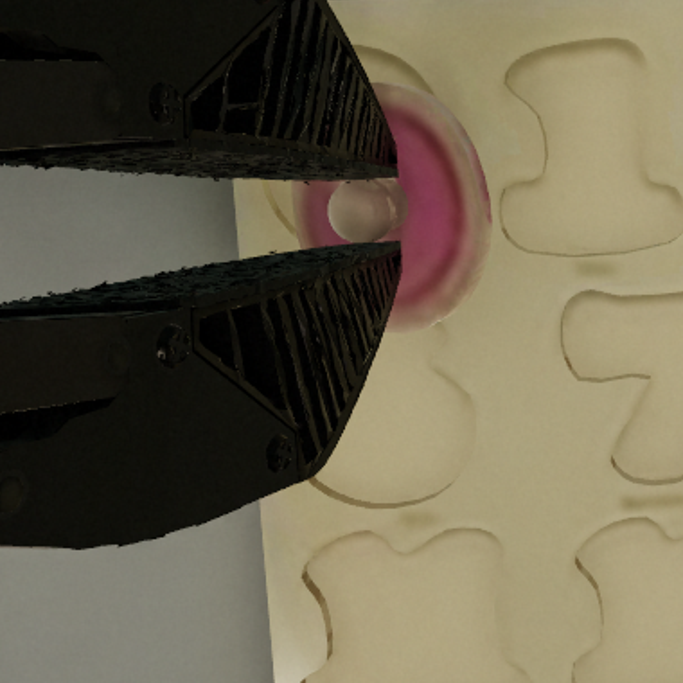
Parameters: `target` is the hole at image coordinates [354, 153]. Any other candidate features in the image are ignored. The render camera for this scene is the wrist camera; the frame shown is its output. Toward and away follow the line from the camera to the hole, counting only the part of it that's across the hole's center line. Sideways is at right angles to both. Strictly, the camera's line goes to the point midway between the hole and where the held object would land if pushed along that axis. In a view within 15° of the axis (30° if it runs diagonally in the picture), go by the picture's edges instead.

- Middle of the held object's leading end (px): (392, 206)
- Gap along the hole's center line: 35.6 mm
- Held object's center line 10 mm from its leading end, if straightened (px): (373, 215)
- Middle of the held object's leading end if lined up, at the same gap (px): (283, 173)
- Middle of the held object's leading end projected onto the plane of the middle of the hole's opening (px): (446, 181)
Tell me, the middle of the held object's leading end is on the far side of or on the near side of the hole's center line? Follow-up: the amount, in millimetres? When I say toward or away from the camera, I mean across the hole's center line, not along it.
Near side, 15.8 mm
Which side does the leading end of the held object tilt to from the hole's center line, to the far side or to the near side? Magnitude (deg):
Near side, 18°
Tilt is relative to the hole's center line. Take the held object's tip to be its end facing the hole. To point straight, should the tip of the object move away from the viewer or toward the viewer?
away
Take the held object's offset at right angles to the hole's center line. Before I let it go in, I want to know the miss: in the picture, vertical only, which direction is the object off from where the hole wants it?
Down
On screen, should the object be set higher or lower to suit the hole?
higher
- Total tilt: 19°
